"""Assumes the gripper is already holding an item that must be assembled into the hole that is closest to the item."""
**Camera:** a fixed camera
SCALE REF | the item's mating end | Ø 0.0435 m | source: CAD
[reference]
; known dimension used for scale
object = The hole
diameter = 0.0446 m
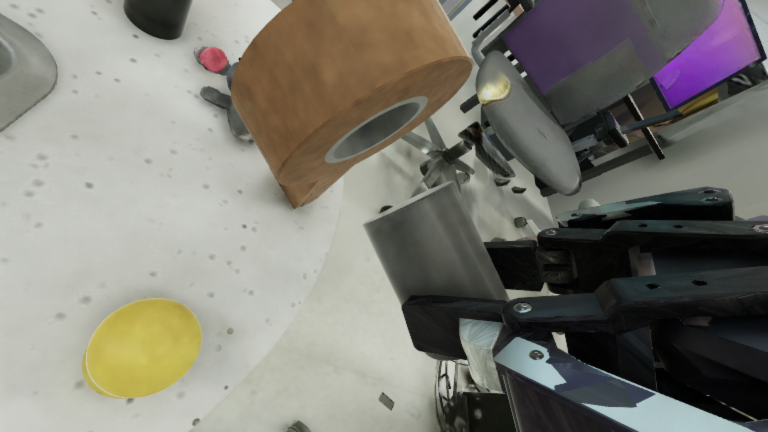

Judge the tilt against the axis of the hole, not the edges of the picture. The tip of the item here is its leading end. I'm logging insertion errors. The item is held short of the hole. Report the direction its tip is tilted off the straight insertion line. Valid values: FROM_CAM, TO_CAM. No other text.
TO_CAM
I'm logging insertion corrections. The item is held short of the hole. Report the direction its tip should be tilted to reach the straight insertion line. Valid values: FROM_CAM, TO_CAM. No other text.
FROM_CAM
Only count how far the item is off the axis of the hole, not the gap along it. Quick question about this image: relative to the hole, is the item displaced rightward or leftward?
It's displaced leftward.
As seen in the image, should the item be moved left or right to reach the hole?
Right
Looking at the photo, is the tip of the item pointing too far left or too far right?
It's pointing too far right.
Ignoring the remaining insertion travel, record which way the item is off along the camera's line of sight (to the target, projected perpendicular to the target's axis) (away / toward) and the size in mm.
Toward, 6.2 mm
